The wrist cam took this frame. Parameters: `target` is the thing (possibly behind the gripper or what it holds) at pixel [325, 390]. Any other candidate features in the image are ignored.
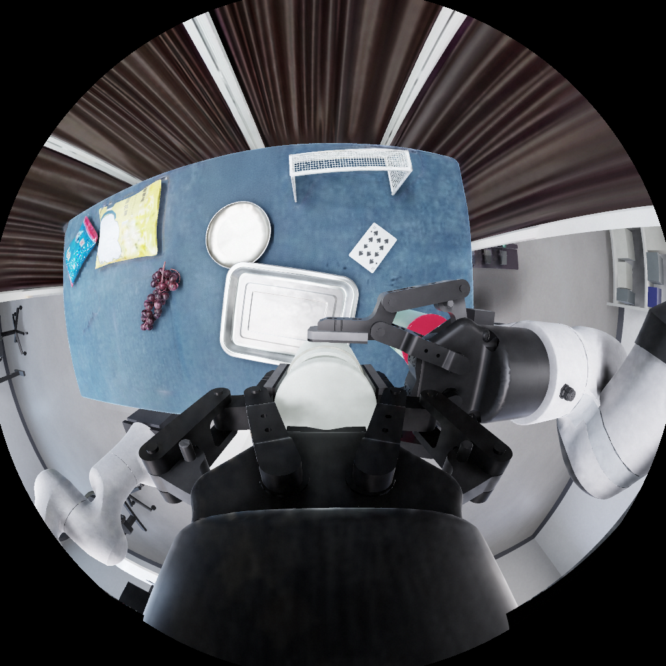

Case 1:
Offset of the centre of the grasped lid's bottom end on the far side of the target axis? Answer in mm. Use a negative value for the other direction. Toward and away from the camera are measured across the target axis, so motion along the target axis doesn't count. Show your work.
Leading end at (325, 404), target at (325, 390)
Gap along the axis ≈ 5.4 mm
Pushed straight on, it lands at (325, 400)
Its miss has a component of 9.0 px further from the camera
Scale that way ≈ 1.59 px/mm
Offset = 9.0 / 1.59 = 5.7 mm
Final answer: 5.7
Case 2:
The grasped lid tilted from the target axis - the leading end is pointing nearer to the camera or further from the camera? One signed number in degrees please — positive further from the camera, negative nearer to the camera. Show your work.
Leading end at (325, 404)
10 mm back along its center line: (325, 411)
If it were straight, that would be at (325, 413)
The difference has a component of 1.4 px nearer to the camera
At about 1.69 px/mm, that's 1.4 / 1.69 = 0.8 mm
Its tail end leans asin(0.8 / 10) = 5° that way, so its leading end points further from the camera
Final answer: 5
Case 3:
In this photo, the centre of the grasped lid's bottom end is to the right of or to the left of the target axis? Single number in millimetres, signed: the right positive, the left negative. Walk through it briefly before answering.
Leading end at (325, 404), target at (325, 390)
Gap along the axis ≈ 5.4 mm
Pushed straight on, it lands at (325, 400)
Its miss has a component of 0.0 px to the right
Scale that way ≈ 1.78 px/mm
Offset = 0.0 / 1.78 = 0.0 mm
Final answer: 0.0
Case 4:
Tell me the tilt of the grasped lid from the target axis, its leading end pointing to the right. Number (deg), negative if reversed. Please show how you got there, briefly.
Leading end at (325, 404)
10 mm back along its center line: (325, 411)
If it were straight, that would be at (325, 413)
The difference has a component of 0.1 px to the left
At about 1.98 px/mm, that's 0.1 / 1.98 = 0.1 mm
Its tail end leans asin(0.1 / 10) = 1° that way, so its leading end points to the right
Final answer: 1
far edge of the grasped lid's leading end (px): (325, 445)
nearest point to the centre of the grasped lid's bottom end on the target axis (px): (325, 395)
